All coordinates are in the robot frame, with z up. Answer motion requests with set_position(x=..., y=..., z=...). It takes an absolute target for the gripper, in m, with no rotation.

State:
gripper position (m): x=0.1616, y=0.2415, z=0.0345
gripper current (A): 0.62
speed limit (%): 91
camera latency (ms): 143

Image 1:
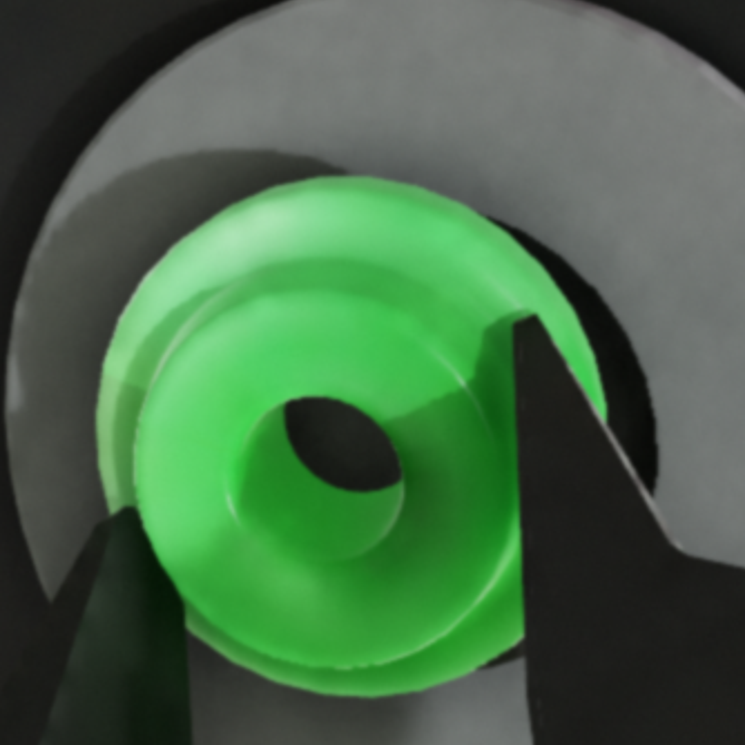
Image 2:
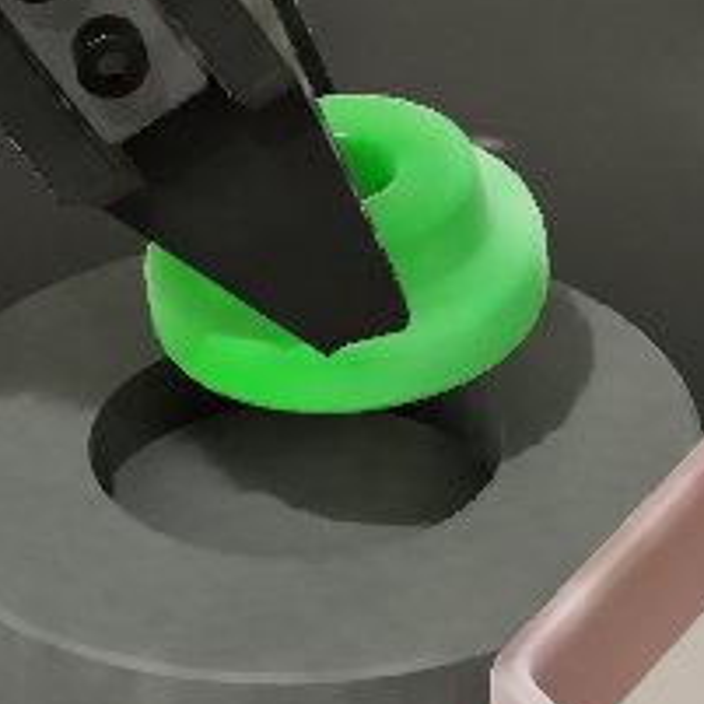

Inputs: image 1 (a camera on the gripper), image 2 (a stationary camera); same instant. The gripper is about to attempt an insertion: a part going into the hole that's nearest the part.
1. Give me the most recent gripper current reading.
0.62 A
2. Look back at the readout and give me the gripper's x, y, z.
x=0.1616, y=0.2415, z=0.0345
